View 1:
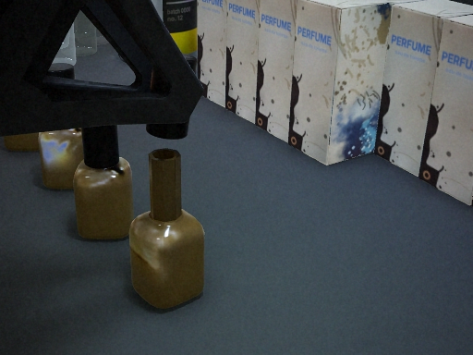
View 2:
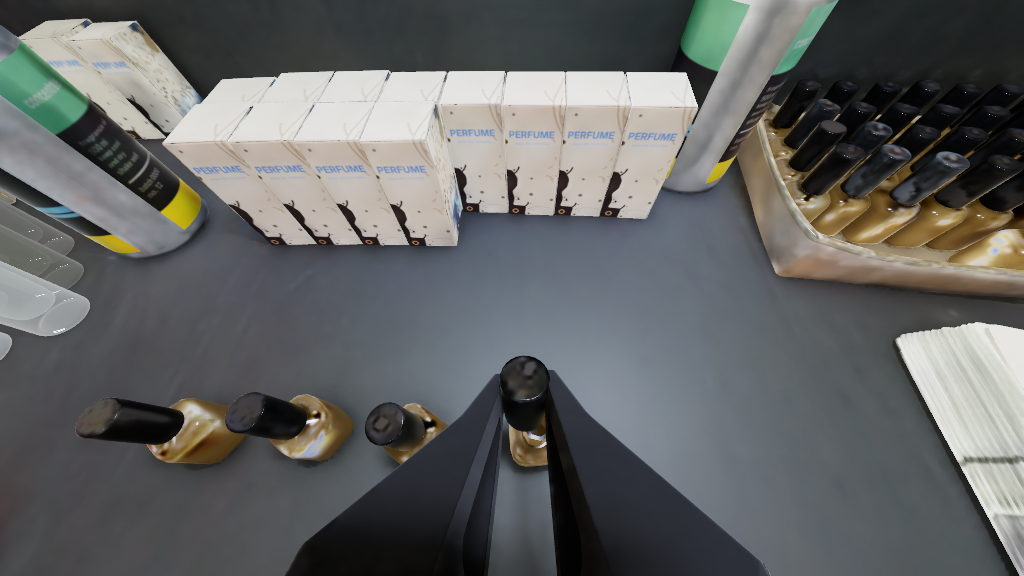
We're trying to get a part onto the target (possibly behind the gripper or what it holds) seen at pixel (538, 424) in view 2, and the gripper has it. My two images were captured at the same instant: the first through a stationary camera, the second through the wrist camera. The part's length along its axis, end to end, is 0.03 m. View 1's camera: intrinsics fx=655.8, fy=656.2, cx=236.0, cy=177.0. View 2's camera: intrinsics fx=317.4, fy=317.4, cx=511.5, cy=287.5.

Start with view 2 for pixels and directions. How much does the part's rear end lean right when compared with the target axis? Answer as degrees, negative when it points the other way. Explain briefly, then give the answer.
Lower end at (524, 410)
20 mm back along its center line: (524, 389)
If it were straight, that would be at (525, 399)
The difference has a component of 0.1 px left
At about 3.05 px/mm, that's 0.1 / 3.05 = 0.0 mm
Its rear end leans asin(0.0 / 20) = 0° that way
=> 0
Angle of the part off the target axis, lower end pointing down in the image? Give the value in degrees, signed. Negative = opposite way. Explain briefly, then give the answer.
Lower end at (524, 410)
20 mm back along its center line: (524, 389)
If it were straight, that would be at (525, 399)
The difference has a component of 10.1 px up in the image
At about 3.14 px/mm, that's 10.1 / 3.14 = 3.2 mm
Its rear end leans asin(3.2 / 20) = 9° that way, so its lower end points down in the image
=> +9
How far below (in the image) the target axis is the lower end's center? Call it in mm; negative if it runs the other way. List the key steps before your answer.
Lower end at (524, 410), target at (538, 424)
Gap along the axis ≈ 5.7 mm
Pushed straight on, it lands at (524, 413)
Its miss has a component of 10.9 px up in the image
Scale that way ≈ 2.73 px/mm
Offset = 10.9 / 2.73 = 4.0 mm
=> -4.0
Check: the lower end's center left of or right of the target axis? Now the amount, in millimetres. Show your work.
Lower end at (524, 410), target at (538, 424)
Gap along the axis ≈ 5.7 mm
Pushed straight on, it lands at (524, 413)
Its miss has a component of 13.2 px left
Scale that way ≈ 2.56 px/mm
Offset = 13.2 / 2.56 = 5.2 mm
=> Left, 5.2 mm
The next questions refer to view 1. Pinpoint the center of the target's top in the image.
(164, 154)
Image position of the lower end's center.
(166, 133)
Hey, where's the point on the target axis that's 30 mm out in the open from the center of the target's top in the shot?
(162, 76)
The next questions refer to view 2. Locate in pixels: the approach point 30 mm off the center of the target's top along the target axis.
(542, 409)
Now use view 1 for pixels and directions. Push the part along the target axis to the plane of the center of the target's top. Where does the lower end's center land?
(167, 147)
